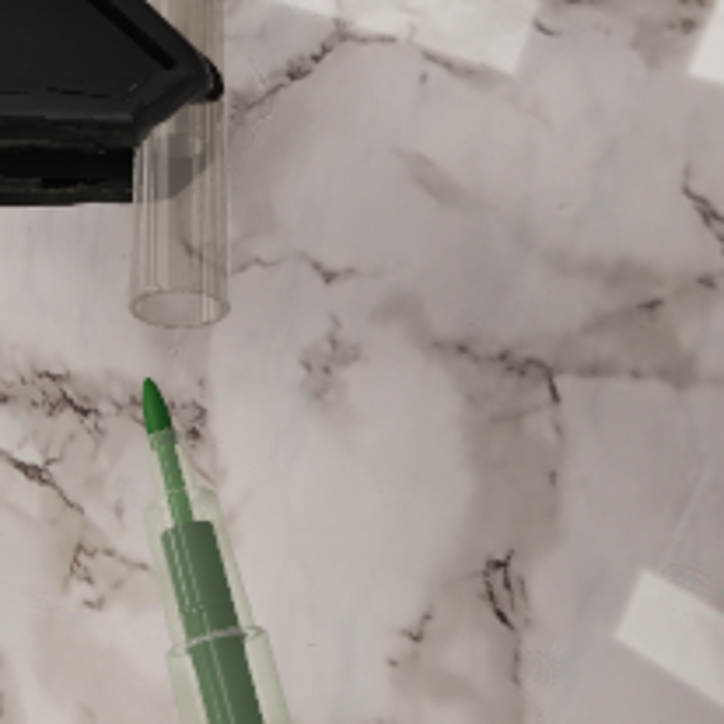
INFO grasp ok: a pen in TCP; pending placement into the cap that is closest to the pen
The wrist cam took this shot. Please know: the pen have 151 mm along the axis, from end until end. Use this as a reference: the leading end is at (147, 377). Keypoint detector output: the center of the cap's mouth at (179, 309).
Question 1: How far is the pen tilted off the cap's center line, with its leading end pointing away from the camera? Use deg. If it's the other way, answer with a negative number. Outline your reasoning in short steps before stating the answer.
If it were straight, the pen would be seen about 70° from end-on
It's seen about 69° from end-on
Its tail end leans 70 - 69 = 1° nearer to the camera, so its leading end points further from the camera
Final answer: 1
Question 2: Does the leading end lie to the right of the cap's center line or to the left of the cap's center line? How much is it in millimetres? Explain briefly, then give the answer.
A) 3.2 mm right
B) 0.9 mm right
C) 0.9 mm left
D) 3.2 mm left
Leading end at (147, 377), cap at (179, 309)
Gap along the axis ≈ 8.0 mm
Pushed straight in, it lands at (148, 303)
Its miss has a component of 31.5 px to the left
Scale that way ≈ 9.9 px/mm
Offset = 31.5 / 9.9 = 3.2 mm
Final answer: D
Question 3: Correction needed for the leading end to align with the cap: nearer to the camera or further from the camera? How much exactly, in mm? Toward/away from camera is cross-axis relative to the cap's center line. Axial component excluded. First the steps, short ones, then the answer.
Leading end at (147, 377), cap at (179, 309)
Gap along the axis ≈ 8.0 mm
Pushed straight in, it lands at (148, 303)
Its miss has a component of 5.2 px nearer to the camera
Scale that way ≈ 3.87 px/mm
Offset = 5.2 / 3.87 = 1.3 mm
Final answer: Further, 1.3 mm
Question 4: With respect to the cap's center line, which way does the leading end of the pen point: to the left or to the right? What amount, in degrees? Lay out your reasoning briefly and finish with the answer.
Leading end at (147, 377)
30 mm back along its center line: (223, 674)
If it were straight, that would be at (142, 684)
The difference has a component of 80.9 px to the right
At about 10.93 px/mm, that's 80.9 / 10.93 = 7.4 mm
Its tail end leans asin(7.4 / 30) = 14° that way, so its leading end points to the left
Final answer: Left, 14°
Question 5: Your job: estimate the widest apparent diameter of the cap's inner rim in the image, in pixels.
84 px
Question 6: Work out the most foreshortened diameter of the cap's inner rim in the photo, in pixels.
32 px
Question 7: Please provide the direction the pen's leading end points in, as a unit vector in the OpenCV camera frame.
[-0.22, -0.89, 0.39]
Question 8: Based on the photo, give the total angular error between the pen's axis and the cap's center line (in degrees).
14°
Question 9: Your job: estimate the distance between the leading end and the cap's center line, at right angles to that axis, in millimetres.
3.4 mm
